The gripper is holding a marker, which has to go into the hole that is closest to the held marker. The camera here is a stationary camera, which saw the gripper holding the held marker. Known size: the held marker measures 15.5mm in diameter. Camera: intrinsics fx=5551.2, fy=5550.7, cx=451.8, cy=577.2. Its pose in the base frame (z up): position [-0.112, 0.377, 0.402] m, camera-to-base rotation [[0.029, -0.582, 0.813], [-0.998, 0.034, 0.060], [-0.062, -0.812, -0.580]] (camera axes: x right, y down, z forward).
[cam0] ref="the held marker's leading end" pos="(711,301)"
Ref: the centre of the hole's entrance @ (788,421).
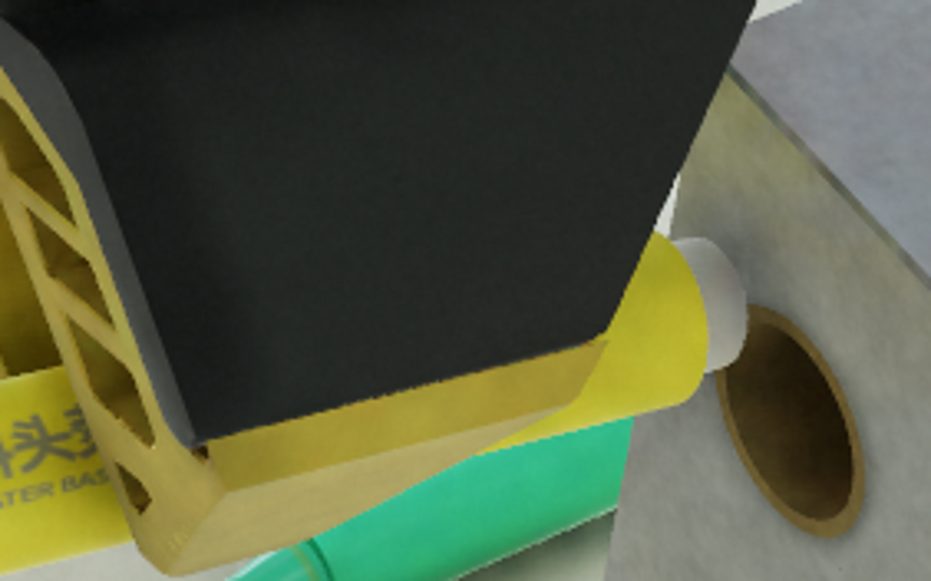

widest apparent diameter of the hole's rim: 212 px
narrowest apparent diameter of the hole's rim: 103 px
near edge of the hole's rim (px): (837,401)
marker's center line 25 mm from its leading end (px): (465,362)
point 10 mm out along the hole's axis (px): (694,463)
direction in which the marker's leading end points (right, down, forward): [0.84, -0.23, 0.49]
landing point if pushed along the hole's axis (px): (732,292)
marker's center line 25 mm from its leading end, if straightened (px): (470,405)
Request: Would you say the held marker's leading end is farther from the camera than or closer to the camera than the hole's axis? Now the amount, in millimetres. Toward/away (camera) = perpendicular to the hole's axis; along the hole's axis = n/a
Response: 0.0 mm
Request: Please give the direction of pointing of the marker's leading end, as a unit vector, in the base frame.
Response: [0.55, -0.82, -0.15]
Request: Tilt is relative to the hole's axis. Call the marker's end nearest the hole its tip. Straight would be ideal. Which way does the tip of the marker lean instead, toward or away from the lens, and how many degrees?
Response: Away from the lens, 4°
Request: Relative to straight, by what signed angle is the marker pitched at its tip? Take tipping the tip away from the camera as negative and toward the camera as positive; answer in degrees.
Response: -4°
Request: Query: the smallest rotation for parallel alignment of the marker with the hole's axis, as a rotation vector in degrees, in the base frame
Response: [-7, -5, 2]
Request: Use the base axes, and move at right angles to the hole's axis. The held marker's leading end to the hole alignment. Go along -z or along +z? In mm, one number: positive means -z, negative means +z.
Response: 9.3
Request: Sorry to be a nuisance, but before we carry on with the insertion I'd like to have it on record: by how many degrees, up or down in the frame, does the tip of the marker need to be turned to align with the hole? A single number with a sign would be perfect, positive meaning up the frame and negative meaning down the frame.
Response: +8°
